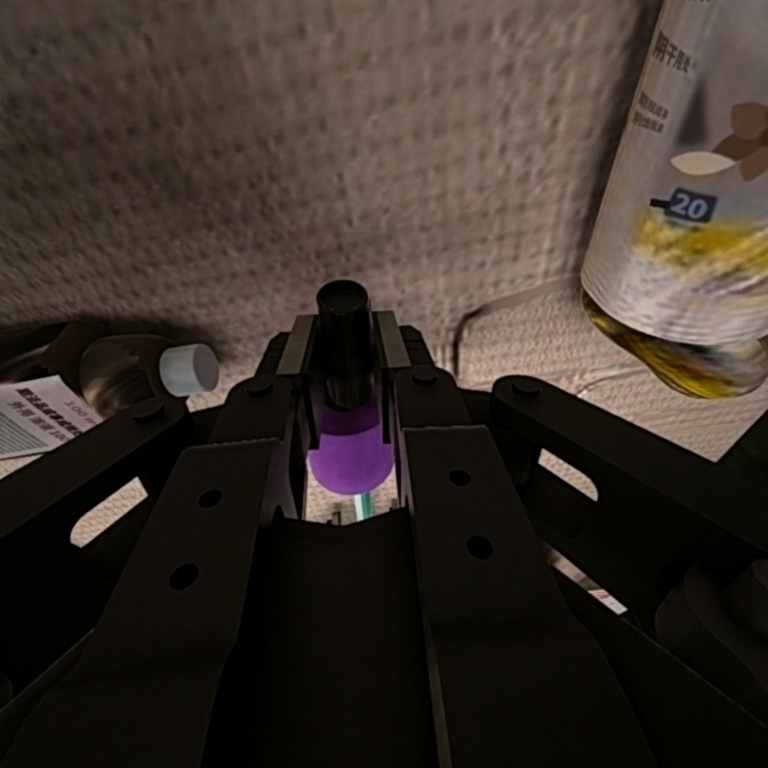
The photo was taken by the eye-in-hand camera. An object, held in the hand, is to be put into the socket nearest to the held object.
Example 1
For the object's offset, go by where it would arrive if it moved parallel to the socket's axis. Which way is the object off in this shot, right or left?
It's off to the right.

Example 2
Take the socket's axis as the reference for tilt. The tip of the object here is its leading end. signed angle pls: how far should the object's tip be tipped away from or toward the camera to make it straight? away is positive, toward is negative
-9°

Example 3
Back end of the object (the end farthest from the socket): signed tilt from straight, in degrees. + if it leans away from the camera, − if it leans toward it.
-9°

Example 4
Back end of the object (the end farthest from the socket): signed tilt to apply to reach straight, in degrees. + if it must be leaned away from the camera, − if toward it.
9°
